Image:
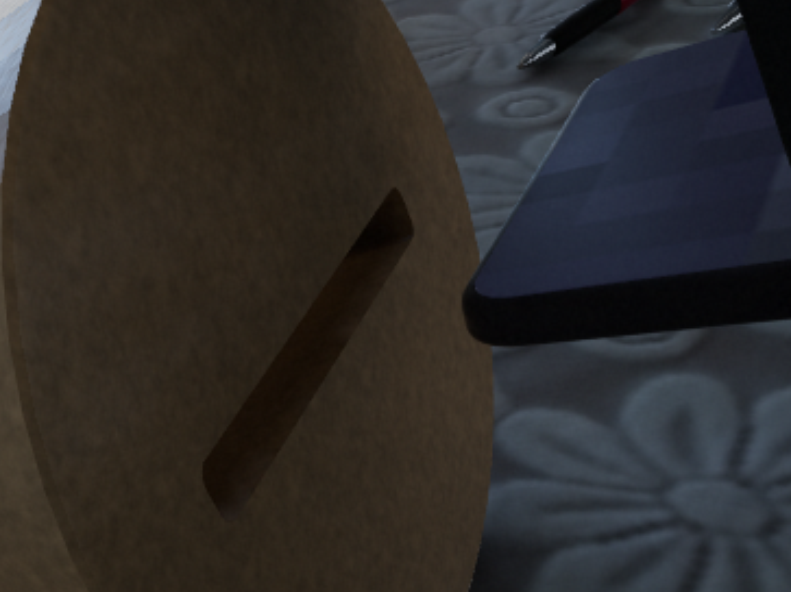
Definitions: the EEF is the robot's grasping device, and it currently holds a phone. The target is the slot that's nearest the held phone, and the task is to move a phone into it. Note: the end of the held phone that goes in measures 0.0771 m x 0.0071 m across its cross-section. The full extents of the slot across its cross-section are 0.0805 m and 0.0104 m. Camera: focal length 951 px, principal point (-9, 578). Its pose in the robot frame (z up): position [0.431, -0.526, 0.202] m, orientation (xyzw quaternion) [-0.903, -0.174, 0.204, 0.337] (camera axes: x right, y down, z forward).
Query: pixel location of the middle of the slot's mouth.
(322, 335)
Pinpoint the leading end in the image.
(529, 196)
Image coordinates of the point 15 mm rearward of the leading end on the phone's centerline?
(647, 172)
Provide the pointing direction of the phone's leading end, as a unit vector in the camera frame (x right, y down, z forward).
[-0.69, -0.07, 0.72]
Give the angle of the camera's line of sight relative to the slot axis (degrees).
61
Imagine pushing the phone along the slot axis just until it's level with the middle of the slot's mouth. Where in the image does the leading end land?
(379, 241)
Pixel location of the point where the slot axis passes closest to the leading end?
(478, 298)
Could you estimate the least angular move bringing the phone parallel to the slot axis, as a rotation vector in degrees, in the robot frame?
[-1, -6, 1]
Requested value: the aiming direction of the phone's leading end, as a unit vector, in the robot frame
[-0.95, 0.12, -0.28]
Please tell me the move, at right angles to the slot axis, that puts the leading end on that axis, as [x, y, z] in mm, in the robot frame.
[-2.6, -27.1, -0.7]
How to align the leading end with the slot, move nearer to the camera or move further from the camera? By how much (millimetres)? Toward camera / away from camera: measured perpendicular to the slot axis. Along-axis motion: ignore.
24.4 mm nearer
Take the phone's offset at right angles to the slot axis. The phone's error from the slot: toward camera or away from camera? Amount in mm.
Away from camera, 24.4 mm.
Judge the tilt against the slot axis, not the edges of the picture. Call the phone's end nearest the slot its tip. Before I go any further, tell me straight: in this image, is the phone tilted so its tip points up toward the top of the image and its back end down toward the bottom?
Yes
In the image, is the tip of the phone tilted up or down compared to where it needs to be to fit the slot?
up
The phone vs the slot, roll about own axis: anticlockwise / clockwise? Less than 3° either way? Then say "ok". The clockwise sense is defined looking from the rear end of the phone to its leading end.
ok
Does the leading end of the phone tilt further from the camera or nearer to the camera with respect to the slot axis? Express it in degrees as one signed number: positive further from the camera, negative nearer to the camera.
-1
